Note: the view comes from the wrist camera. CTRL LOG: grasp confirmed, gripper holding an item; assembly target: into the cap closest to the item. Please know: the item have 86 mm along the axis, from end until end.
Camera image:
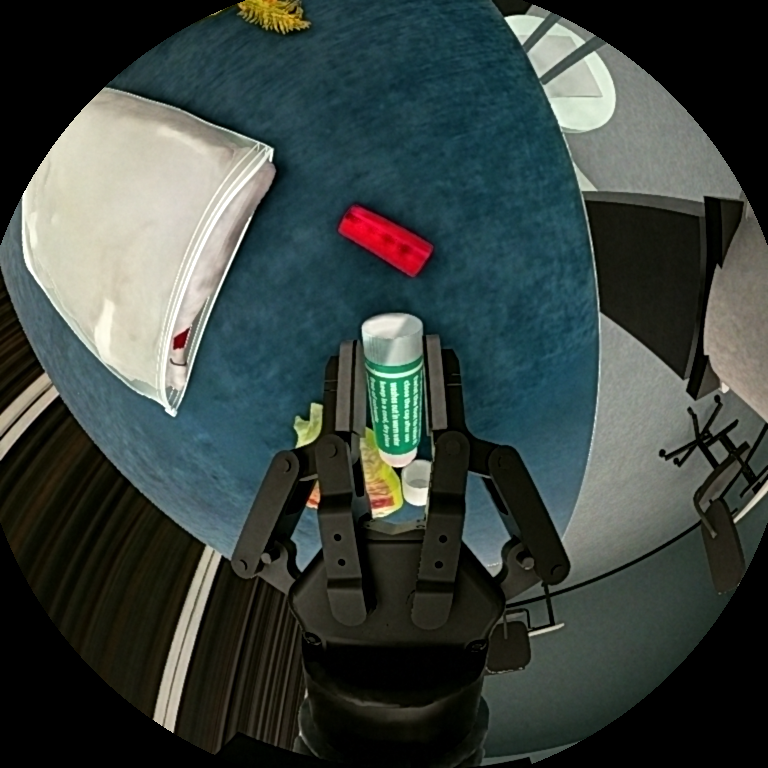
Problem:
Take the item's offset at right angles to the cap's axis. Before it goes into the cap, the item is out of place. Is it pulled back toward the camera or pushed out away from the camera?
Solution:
Pulled back

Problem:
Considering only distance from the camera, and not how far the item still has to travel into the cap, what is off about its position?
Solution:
It is too close to the camera

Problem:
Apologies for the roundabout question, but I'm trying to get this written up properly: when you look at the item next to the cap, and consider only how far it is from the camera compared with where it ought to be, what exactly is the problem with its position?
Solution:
It's too close to the camera

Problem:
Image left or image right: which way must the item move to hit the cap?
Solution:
Image right

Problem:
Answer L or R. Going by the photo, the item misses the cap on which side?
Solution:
L

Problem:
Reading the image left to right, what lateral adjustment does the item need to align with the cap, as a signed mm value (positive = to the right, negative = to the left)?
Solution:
+14.2 mm

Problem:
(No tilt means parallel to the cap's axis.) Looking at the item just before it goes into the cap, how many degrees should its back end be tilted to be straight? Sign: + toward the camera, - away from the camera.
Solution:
-3°

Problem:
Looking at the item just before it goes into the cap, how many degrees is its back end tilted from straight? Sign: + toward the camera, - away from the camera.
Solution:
+3°

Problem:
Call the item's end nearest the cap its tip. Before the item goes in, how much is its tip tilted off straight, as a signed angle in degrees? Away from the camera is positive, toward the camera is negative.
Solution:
+3°
